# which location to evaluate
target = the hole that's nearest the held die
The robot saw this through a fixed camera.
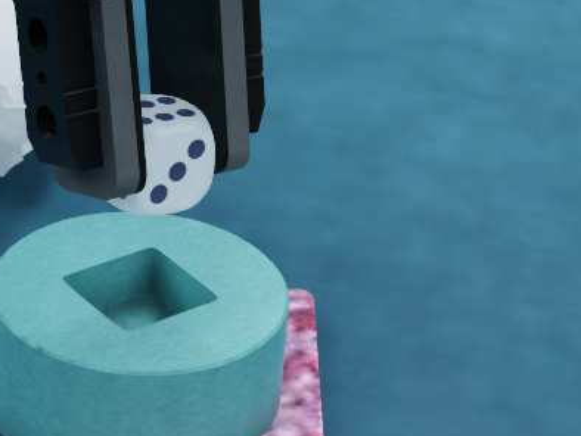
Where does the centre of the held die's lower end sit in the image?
[149, 198]

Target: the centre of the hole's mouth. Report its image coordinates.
[139, 288]

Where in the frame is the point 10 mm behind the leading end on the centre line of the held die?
[152, 149]

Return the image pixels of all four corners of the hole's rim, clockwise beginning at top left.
[58, 277], [153, 245], [221, 298], [125, 332]

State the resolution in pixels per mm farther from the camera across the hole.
2.8

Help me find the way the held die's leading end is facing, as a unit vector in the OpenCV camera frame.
[-0.05, 0.88, 0.46]

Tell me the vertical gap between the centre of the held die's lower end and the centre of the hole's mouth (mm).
20.2

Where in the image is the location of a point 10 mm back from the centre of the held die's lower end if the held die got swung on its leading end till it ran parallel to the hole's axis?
[152, 152]

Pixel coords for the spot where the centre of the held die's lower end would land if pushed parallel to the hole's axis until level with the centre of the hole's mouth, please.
[144, 288]

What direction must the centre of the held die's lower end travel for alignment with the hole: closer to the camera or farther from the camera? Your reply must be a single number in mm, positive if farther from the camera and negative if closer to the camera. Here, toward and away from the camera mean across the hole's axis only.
0.0

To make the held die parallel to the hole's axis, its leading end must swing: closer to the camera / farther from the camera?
Farther

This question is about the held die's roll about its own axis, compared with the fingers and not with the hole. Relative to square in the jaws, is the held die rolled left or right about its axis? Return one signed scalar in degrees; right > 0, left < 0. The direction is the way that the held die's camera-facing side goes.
-2.4

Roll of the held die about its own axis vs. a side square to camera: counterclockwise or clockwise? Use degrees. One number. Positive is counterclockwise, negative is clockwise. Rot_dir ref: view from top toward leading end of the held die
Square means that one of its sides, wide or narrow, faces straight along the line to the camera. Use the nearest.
33.7

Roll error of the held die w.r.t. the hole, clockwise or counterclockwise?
Clockwise
